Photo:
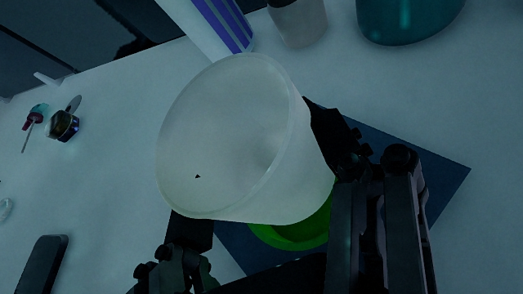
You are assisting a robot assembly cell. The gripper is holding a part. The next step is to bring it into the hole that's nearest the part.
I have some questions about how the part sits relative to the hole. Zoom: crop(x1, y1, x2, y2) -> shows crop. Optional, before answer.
crop(180, 60, 410, 290)
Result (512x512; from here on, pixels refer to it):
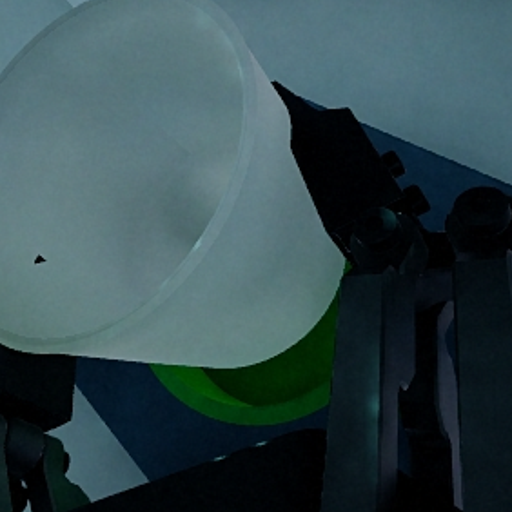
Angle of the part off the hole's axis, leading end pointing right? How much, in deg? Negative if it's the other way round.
+2.5
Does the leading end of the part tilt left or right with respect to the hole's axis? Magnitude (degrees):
2.5° right
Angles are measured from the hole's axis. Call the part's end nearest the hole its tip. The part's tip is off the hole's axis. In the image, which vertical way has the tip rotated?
Up
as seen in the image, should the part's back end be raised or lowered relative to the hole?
it should be raised.
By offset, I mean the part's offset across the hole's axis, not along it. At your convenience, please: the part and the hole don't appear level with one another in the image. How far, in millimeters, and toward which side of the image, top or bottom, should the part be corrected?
Toward the bottom, 8.8 mm
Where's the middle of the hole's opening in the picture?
[247, 272]
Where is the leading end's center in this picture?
[231, 246]
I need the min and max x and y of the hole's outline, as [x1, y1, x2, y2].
[142, 161, 378, 406]
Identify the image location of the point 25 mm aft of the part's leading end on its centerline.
[194, 223]
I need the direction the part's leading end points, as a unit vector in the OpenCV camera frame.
[0.51, 0.35, 0.79]
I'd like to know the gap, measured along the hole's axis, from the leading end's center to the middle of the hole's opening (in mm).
2.3
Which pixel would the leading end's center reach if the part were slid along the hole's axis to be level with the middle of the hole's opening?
[234, 248]
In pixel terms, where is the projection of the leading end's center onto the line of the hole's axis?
[244, 270]
